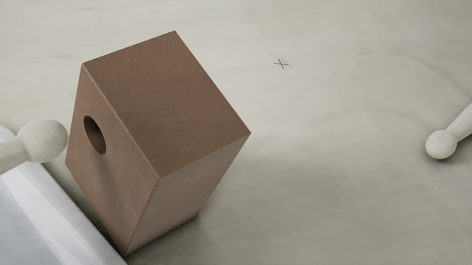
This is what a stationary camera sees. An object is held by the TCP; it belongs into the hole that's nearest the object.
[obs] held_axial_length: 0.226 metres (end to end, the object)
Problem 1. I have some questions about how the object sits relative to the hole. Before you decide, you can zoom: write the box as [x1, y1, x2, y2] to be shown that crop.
[0, 40, 160, 200]
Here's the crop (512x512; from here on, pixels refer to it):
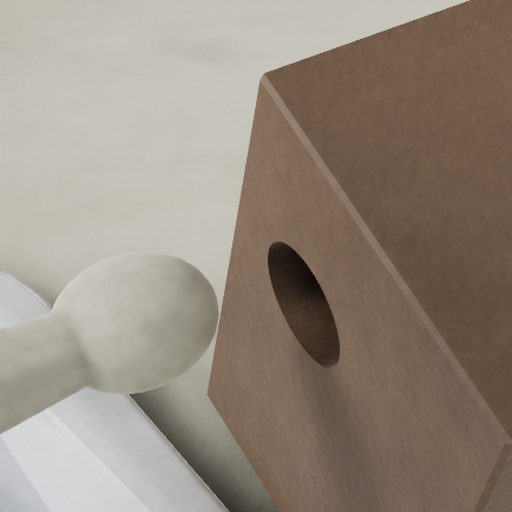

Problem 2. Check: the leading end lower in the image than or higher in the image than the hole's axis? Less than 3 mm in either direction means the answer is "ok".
Higher

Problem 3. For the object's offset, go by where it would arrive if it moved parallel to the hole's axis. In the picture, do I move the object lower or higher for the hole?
Move it lower in the picture.

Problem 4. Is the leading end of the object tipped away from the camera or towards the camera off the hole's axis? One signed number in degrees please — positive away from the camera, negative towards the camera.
0

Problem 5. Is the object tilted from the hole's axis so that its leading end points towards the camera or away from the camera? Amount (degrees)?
0°
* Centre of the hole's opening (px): (303, 305)
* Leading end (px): (211, 290)
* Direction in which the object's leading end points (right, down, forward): [0.76, -0.38, 0.53]
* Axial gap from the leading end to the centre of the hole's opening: 9 mm
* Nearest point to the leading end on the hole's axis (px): (232, 335)
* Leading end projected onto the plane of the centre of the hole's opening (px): (282, 260)
